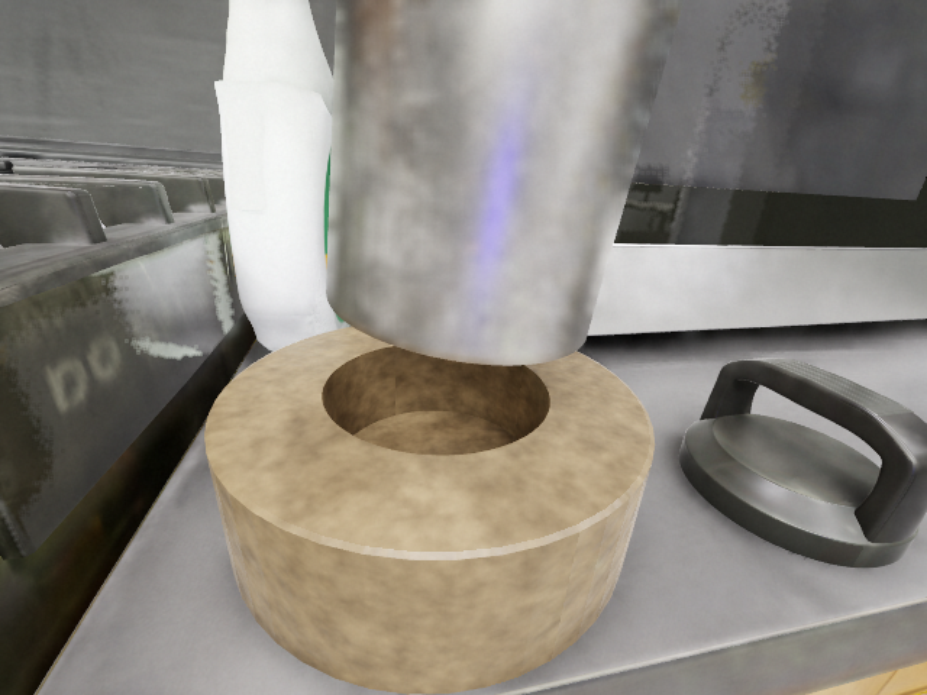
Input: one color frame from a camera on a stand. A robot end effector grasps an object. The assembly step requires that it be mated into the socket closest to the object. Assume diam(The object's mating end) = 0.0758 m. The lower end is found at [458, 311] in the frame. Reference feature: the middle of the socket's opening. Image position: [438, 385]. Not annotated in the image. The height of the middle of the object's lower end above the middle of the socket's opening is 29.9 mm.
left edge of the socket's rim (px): [325, 380]
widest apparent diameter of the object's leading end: 259 px
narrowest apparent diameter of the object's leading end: 83 px
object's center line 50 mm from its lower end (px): [489, 125]
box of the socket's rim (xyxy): [321, 342, 550, 455]
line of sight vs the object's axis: 72 degrees
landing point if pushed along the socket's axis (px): [453, 398]
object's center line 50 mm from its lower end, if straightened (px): [468, 122]
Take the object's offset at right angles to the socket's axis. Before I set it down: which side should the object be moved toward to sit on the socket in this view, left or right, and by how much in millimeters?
Left, 5.2 millimeters
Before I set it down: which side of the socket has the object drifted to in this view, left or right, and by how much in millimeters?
Right, 5.2 millimeters
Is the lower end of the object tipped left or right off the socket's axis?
left
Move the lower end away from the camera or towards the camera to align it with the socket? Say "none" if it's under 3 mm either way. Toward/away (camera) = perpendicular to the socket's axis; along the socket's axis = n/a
away
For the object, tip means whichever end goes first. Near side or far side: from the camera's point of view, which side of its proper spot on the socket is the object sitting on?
Near side
